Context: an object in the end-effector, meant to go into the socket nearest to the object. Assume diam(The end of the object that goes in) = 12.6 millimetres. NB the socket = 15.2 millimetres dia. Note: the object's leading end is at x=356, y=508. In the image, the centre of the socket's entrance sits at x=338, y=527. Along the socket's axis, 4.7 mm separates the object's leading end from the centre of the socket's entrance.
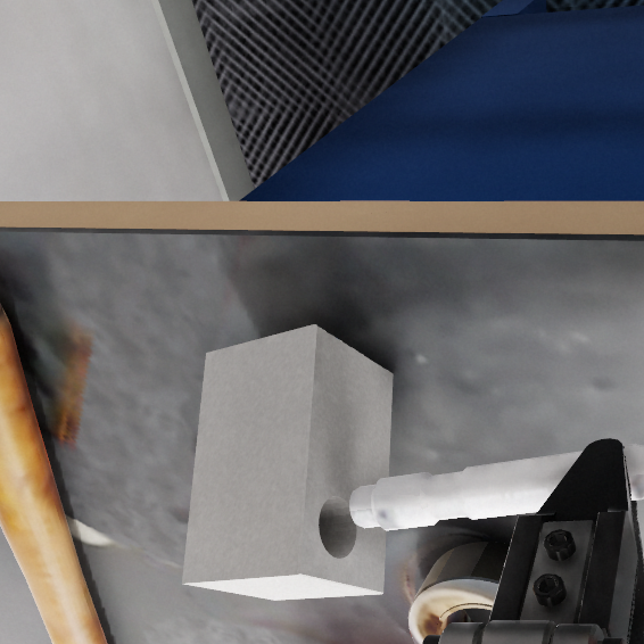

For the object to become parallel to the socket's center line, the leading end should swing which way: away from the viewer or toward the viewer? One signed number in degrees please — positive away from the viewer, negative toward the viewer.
10
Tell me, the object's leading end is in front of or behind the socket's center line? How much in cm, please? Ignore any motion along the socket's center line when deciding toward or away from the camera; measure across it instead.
0.18 cm behind
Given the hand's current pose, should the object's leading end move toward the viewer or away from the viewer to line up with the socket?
Toward
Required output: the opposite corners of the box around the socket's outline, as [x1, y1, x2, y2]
[318, 496, 356, 558]
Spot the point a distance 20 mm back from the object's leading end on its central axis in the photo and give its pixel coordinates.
x=432, y=498
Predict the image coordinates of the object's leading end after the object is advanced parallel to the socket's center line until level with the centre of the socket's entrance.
x=340, y=510
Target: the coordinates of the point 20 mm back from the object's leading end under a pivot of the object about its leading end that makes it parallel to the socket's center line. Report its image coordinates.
x=426, y=499
